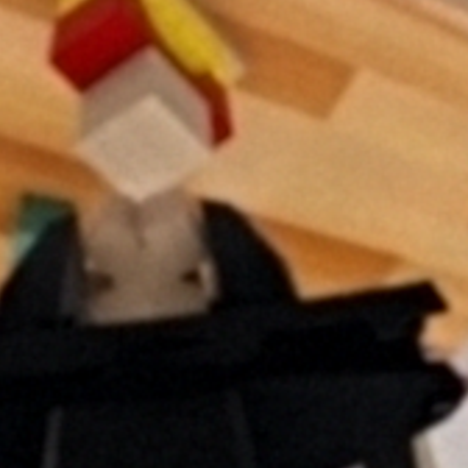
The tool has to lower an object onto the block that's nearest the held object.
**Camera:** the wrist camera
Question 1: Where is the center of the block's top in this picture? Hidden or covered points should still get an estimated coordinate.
[144, 155]
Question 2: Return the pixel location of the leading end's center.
[145, 239]
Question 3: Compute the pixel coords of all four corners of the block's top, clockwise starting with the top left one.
[72, 151], [152, 95], [215, 160], [137, 209]
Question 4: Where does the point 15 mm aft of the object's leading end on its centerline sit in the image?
[145, 260]
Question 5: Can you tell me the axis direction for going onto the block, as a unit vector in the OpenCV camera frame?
[-0.06, -0.59, 0.80]
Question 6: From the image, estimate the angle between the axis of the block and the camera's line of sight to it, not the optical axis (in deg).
38
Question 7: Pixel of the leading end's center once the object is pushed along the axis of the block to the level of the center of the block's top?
[144, 155]
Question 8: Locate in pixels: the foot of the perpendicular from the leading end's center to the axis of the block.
[145, 240]
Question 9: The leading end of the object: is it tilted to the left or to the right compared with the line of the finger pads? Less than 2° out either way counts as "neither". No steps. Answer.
neither
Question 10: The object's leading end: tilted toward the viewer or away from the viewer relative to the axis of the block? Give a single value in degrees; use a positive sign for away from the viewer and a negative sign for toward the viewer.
26
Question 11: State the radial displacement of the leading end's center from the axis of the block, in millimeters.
0.4
